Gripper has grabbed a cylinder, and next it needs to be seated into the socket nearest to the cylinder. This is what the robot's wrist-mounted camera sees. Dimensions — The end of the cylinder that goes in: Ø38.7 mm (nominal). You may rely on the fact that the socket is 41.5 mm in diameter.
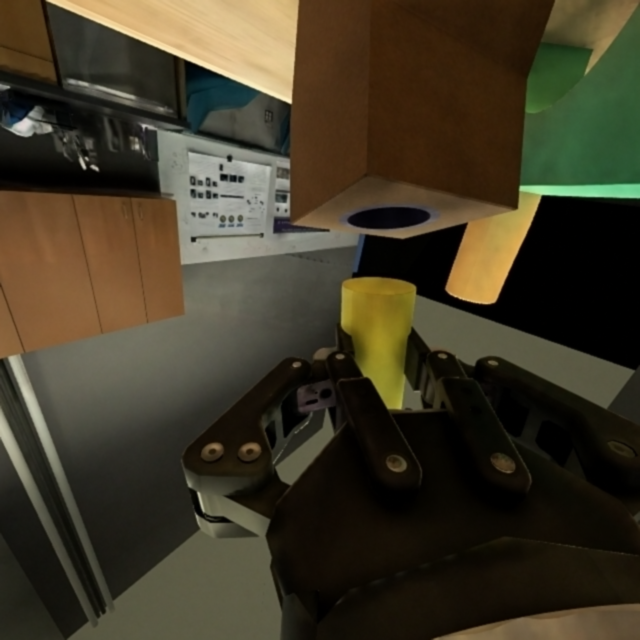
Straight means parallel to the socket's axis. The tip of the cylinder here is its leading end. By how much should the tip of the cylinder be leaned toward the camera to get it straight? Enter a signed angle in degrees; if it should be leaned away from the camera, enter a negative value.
-15°

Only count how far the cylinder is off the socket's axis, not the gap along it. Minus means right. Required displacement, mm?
-3.8 mm

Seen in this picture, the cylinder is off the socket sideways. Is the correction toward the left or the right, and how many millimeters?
Toward the right, 3.8 mm

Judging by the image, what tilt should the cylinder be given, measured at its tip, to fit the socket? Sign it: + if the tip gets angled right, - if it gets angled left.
-3°

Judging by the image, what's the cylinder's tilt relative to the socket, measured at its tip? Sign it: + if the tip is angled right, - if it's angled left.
3°
